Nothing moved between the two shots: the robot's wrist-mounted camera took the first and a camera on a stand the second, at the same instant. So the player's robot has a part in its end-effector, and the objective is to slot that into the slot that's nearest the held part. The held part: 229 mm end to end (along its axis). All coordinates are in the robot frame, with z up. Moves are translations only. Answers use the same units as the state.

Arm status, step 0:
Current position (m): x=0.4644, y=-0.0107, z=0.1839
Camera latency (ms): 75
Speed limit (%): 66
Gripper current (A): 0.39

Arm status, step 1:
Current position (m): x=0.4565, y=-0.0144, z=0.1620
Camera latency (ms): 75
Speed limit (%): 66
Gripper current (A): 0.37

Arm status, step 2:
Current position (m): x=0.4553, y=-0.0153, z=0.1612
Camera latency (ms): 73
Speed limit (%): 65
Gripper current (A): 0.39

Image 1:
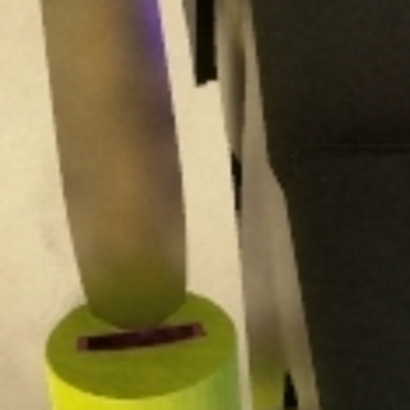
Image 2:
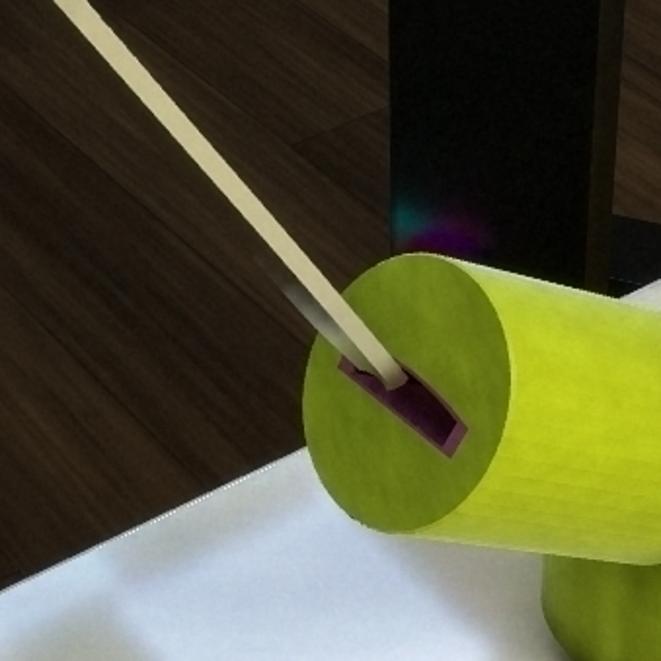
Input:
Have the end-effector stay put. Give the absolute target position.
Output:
x=0.4553, y=-0.0153, z=0.1612
